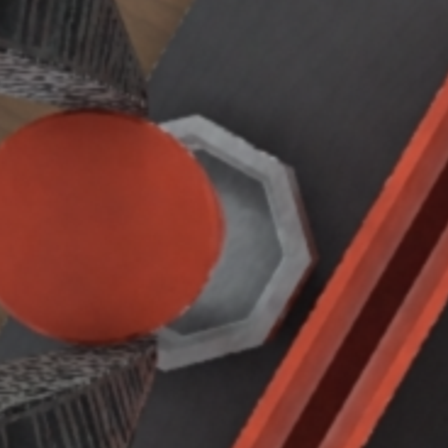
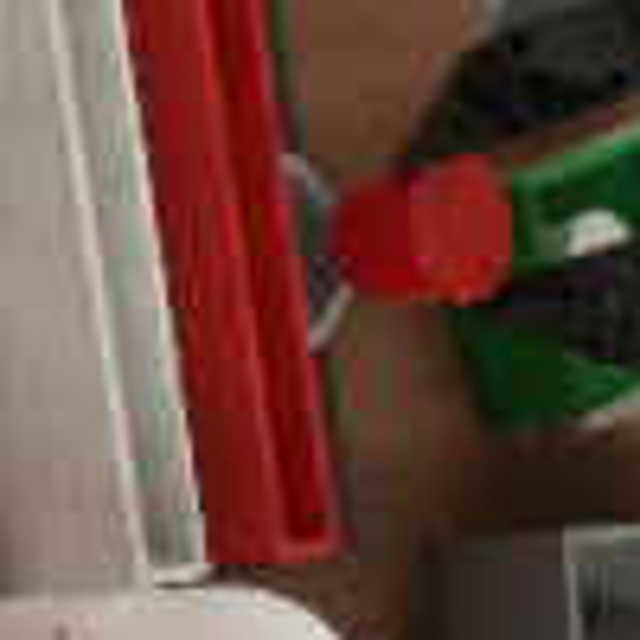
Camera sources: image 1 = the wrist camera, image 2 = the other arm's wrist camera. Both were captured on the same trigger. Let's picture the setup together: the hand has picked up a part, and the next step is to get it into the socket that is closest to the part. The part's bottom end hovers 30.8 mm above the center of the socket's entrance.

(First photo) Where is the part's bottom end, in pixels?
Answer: (142, 226)
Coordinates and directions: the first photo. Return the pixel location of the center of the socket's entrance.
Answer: (180, 242)
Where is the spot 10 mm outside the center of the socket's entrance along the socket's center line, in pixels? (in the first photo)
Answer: (170, 243)
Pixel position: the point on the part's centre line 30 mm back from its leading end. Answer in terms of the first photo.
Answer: (99, 227)
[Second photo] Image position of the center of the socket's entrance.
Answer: (283, 250)
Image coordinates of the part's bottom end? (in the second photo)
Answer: (371, 243)
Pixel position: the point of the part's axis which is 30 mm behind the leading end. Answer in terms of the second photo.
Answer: (453, 225)
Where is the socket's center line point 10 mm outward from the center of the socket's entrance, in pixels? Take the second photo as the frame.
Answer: (308, 244)
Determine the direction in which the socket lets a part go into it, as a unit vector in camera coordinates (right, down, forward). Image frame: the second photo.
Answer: [-0.78, 0.04, 0.62]
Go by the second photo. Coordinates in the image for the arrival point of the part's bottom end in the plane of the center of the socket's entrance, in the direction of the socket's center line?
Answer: (290, 261)
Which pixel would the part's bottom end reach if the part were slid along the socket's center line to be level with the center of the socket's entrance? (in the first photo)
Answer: (178, 225)
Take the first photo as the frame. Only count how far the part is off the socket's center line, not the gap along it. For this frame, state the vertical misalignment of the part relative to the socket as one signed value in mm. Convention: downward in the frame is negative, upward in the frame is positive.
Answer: +3.9 mm
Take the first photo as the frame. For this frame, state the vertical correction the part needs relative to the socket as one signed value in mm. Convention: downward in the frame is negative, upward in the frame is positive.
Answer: -3.9 mm
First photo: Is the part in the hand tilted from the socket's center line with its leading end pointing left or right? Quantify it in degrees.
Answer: Left, 1°
